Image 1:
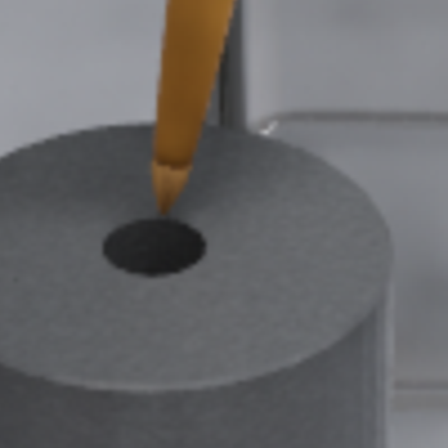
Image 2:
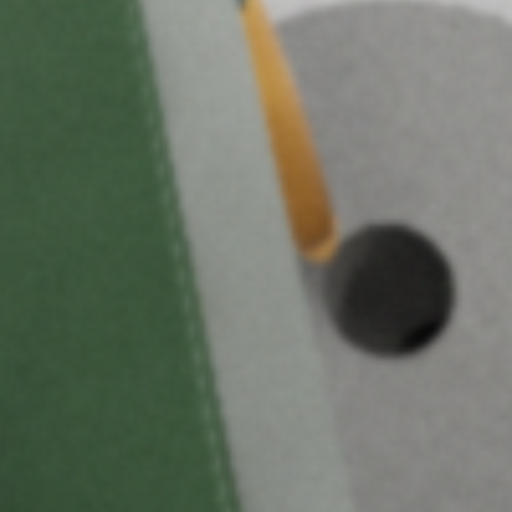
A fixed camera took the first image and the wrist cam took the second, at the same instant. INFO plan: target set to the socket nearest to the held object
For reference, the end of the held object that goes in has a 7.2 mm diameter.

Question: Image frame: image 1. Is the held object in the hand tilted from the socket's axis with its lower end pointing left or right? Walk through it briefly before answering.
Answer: Lower end at [162, 216]
10 mm back along its center line: [178, 126]
If it were straight, that would be at [160, 130]
The difference has a component of 18.2 px right
At about 10.28 px/mm, that's 18.2 / 10.28 = 1.8 mm
Its top leans asin(1.8 / 10) = 10° that way, so its lower end points left
So: Left

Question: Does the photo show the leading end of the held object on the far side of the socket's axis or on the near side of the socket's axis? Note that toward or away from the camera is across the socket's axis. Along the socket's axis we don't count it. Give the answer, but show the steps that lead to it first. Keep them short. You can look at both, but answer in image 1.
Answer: Image 1: lower end at [162, 216], socket at [154, 247]
Image 2: lower end at [326, 261], socket at [387, 289]
Let g be the gap along the axis, d the offset away from image 1's camera, and s the offset to the right in image 1
s ≈ 0.9 mm
In image 1 it looks 3.0 mm out along the axis: 0.83 g + 0.56 d = 3.0
In image 2 it looks -2.7 mm across the axis (right is positive): -0.68 d + 0.73 s = -2.7
Solving: g = 0.3 mm, d = 4.9 mm
So: Far side

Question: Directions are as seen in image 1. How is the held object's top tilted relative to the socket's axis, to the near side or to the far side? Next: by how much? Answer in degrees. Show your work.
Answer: If it were straight, the held object would be seen about 57° from end-on
It's seen about 62° from end-on
Its top leans 62 - 57 = 5° to the far side, so its lower end points to the near side
So: Far side, 5 degrees

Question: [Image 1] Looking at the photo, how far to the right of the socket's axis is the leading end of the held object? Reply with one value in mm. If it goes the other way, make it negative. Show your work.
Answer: Lower end at [162, 216], socket at [154, 247]
Gap along the axis ≈ 0.3 mm
Pushed straight in, it lands at [162, 218]
Its miss has a component of 9.0 px right
Scale that way ≈ 10.2 px/mm
Offset = 9.0 / 10.2 = 0.9 mm
So: 0.9
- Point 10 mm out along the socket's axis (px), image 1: [151, 160]
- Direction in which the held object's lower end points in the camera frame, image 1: [-0.18, 0.86, 0.48]
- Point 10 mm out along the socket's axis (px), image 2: [367, 258]
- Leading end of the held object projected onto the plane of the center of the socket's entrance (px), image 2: [327, 262]

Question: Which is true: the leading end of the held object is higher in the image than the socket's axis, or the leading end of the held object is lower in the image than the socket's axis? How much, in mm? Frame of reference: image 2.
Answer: Higher, 2.4 mm

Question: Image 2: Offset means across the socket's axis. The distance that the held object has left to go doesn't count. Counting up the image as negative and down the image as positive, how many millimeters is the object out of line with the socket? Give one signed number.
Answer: -2.4 mm
